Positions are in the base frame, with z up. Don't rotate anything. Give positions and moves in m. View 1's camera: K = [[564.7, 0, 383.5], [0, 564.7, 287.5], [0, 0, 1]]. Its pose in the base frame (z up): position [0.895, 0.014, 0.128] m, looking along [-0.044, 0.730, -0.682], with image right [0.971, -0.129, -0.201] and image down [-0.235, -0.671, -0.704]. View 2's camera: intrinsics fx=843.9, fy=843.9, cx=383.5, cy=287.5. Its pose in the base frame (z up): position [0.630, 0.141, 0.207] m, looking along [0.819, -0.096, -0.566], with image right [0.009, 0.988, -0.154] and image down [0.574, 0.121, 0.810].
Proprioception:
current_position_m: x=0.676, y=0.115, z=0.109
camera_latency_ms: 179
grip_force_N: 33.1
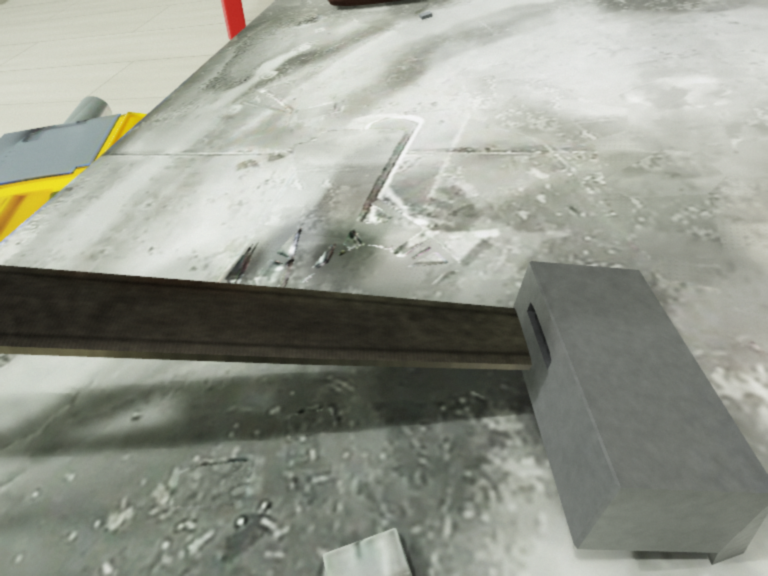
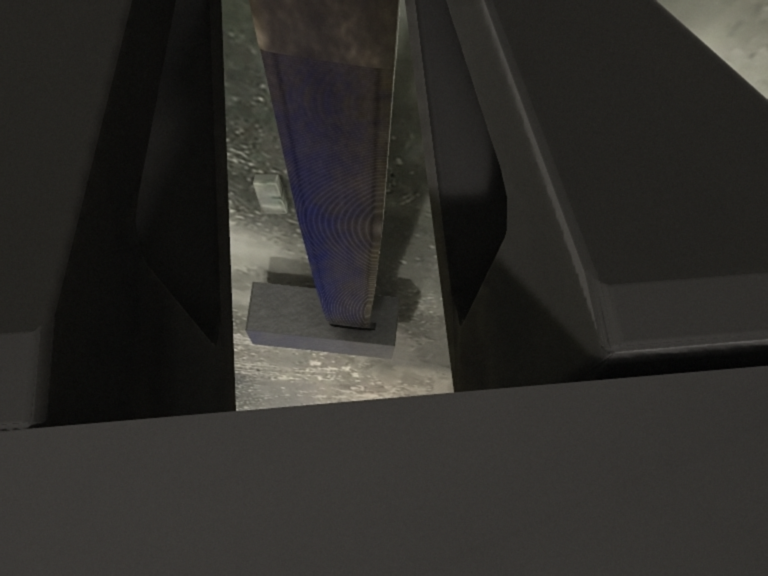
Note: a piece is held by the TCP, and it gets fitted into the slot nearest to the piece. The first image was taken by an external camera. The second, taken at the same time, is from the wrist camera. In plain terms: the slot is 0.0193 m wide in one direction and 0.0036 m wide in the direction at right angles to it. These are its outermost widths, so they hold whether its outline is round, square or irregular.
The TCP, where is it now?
x=0.676, y=0.115, z=0.109

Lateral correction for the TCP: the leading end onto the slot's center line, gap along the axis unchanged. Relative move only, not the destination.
x=0.000, y=0.002, z=0.000
